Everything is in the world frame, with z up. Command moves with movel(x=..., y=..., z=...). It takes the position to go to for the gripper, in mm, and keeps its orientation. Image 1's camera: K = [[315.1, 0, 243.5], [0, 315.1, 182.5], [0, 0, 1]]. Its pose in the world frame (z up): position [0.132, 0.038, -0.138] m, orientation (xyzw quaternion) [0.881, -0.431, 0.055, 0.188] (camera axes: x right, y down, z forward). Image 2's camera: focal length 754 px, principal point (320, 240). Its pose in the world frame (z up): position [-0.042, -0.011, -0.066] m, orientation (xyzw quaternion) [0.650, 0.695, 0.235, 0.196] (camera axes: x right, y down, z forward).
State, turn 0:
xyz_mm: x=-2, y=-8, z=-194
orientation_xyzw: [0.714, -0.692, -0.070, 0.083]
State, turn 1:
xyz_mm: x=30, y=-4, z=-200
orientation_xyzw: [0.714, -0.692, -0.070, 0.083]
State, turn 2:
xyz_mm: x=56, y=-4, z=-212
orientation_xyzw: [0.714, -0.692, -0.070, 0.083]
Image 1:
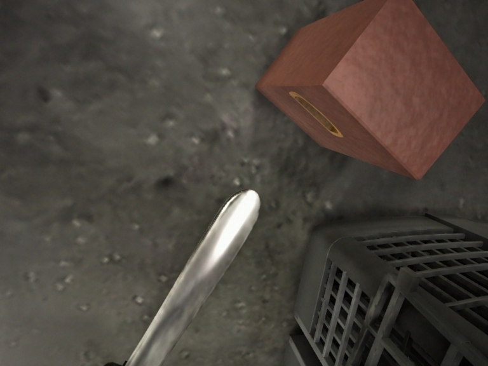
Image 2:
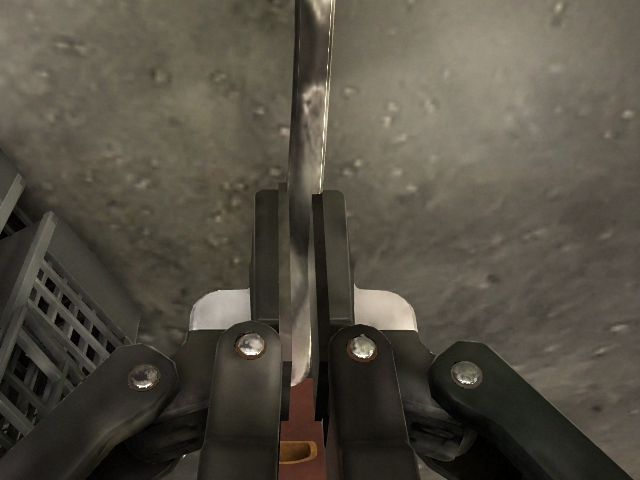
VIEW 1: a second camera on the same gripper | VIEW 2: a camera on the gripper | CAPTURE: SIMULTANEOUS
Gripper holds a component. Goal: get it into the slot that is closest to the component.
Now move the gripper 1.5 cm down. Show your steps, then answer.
Now at x=56, y=-4, z=-212
Move by x=0, y=0, z=-15
x: 56 + 0 = 56
y: -4 + 0 = -4
z: -212 - 15 = -227
So: movel(x=56, y=-4, z=-227)

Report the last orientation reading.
[0.714, -0.692, -0.070, 0.083]

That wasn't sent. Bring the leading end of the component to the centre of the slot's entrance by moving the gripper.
movel(x=86, y=-4, z=-210)
